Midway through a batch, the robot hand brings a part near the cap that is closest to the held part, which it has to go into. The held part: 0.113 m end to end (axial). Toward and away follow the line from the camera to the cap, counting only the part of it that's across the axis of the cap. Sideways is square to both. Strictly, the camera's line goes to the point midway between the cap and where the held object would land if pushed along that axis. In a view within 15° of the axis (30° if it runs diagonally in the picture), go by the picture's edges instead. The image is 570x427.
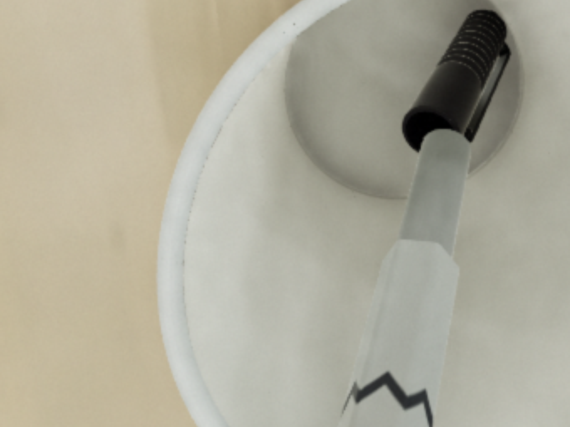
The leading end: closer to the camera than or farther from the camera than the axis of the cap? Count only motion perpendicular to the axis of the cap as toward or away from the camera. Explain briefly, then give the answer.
Leading end at (446, 148), cap at (430, 133)
Gap along the axis ≈ 12.5 mm
Pushed straight in, it lands at (464, 110)
Its miss has a component of 36.5 px closer to the camera
Scale that way ≈ 4.02 px/mm
Offset = 36.5 / 4.02 = 9.1 mm
Answer: closer
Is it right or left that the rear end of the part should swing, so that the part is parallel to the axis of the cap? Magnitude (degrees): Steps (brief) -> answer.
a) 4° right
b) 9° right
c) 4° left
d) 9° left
Leading end at (446, 148)
50 mm back along its center line: (388, 411)
If it were straight, that would be at (332, 384)
The difference has a component of 62.9 px right
At about 8.13 px/mm, that's 62.9 / 8.13 = 7.7 mm
Its rear end leans asin(7.7 / 50) = 9° that way, so its leading end points left
Answer: d
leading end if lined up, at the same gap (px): (409, 171)
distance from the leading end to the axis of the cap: 9.9 mm
